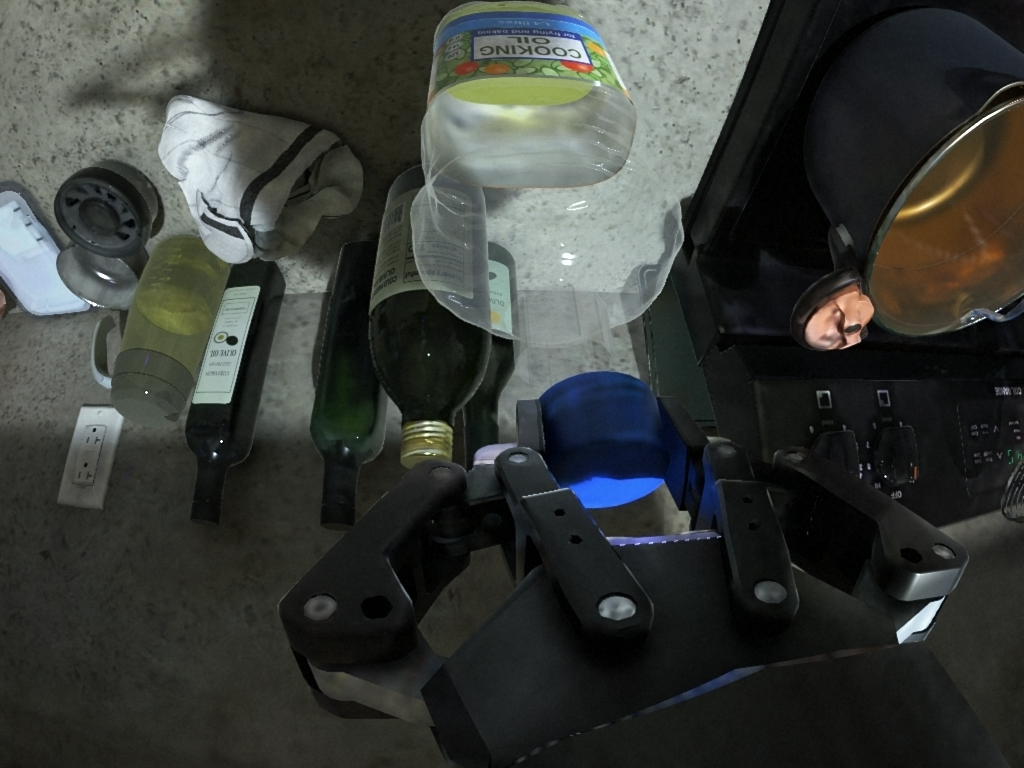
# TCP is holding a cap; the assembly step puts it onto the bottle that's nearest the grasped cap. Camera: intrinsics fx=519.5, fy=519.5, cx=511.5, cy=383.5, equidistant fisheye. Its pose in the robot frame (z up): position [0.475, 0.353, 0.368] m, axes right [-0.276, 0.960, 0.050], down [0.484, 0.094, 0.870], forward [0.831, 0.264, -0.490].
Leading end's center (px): (594, 411)
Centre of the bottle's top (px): (564, 364)
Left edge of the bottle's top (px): (514, 370)
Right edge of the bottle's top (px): (615, 357)
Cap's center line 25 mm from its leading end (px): (603, 475)
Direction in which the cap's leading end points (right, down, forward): [-0.02, -0.76, 0.65]
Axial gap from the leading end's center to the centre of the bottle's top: 19.9 mm
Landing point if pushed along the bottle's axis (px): (587, 360)
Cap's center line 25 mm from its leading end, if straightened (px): (603, 481)
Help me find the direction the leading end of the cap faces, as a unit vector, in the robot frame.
[0.18, 0.08, -0.98]
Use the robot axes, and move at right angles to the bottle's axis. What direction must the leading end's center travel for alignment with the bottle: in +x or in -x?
+x
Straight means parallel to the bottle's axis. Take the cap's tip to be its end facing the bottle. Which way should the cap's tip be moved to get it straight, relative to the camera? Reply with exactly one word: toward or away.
toward
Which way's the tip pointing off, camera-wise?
Away from the camera.
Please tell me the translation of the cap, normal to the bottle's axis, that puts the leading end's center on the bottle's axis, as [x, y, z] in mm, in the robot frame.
[3.7, -7.2, 0.0]
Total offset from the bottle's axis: 8.1 mm
